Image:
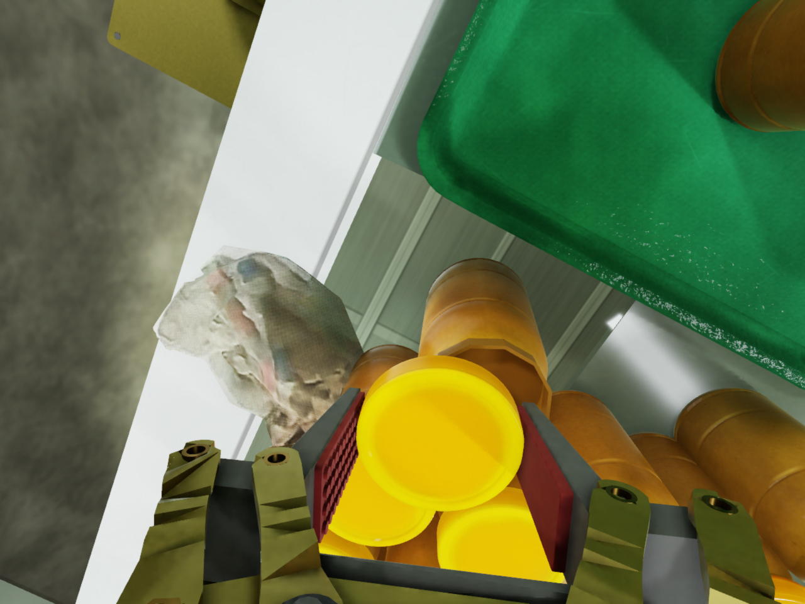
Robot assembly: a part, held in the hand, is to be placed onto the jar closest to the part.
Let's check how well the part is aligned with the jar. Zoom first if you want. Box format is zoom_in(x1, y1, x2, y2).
zoom_in(270, 214, 660, 604)
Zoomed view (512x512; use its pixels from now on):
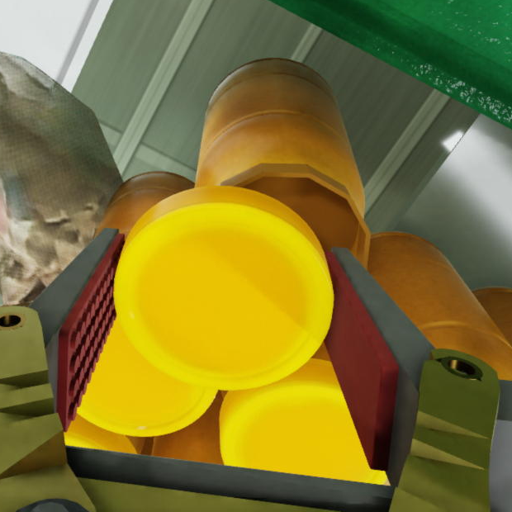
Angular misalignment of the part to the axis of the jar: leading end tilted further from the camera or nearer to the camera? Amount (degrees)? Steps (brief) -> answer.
Leading end at [221, 280]
10 mm back along its center line: [220, 303]
If it were straight, that would be at [221, 303]
The difference has a component of 0.4 px further from the camera
At about 3.23 px/mm, that's 0.4 / 3.23 = 0.1 mm
Its rear end leans asin(0.1 / 10) = 1° that way, so its leading end points nearer to the camera
Answer: 1° nearer
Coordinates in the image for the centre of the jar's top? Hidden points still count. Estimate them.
[281, 250]
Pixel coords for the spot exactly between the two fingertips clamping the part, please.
[220, 272]
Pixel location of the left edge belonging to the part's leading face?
[120, 284]
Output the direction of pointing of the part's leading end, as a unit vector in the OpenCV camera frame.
[0.11, -0.30, 0.95]
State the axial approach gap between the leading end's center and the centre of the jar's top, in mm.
12.6
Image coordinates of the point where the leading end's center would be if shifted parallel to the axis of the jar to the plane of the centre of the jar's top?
[221, 255]
